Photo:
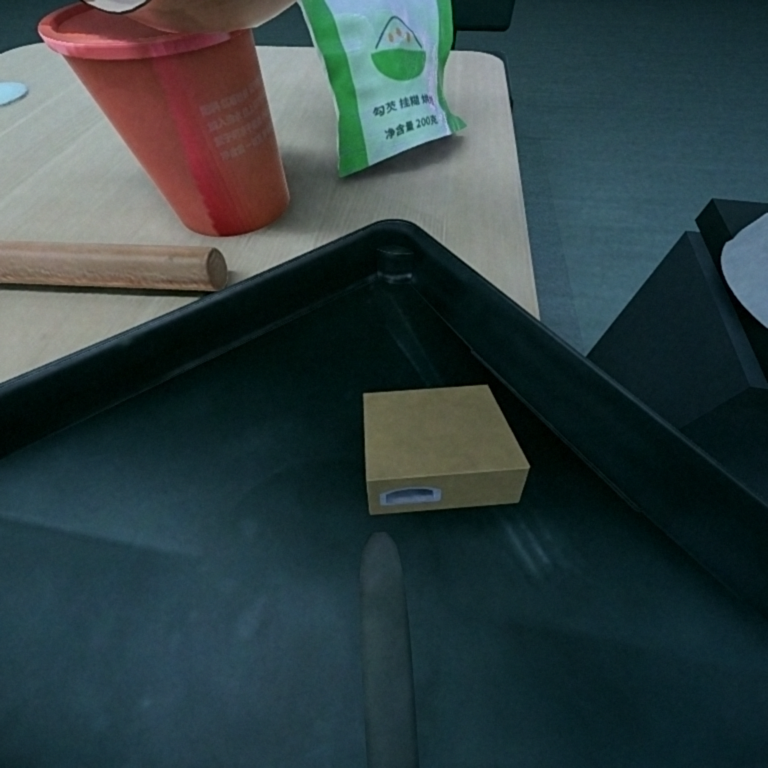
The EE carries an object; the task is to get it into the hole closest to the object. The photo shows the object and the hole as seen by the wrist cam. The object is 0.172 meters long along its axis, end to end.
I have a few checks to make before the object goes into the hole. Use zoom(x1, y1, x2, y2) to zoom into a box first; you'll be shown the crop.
zoom(250, 470, 510, 730)
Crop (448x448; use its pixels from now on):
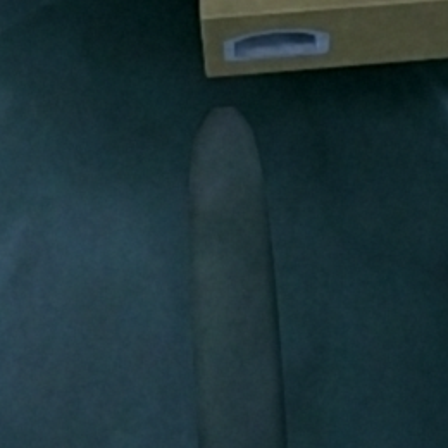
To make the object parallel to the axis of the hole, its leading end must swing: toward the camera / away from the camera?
Toward
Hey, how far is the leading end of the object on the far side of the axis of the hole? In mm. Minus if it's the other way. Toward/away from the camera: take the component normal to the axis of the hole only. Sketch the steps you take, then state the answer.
Leading end at (222, 111), hole at (276, 43)
Gap along the axis ≈ 10.4 mm
Pushed straight in, it lands at (218, 55)
Its miss has a component of 5.9 px away from the camera
Scale that way ≈ 3.49 px/mm
Offset = 5.9 / 3.49 = 1.7 mm
Final answer: 1.7
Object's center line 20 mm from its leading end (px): (229, 235)
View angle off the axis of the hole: 54°
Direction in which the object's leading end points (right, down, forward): [-0.06, -0.43, 0.90]
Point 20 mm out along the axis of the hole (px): (294, 158)
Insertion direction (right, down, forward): [-0.07, -0.59, 0.81]
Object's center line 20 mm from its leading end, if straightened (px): (230, 249)
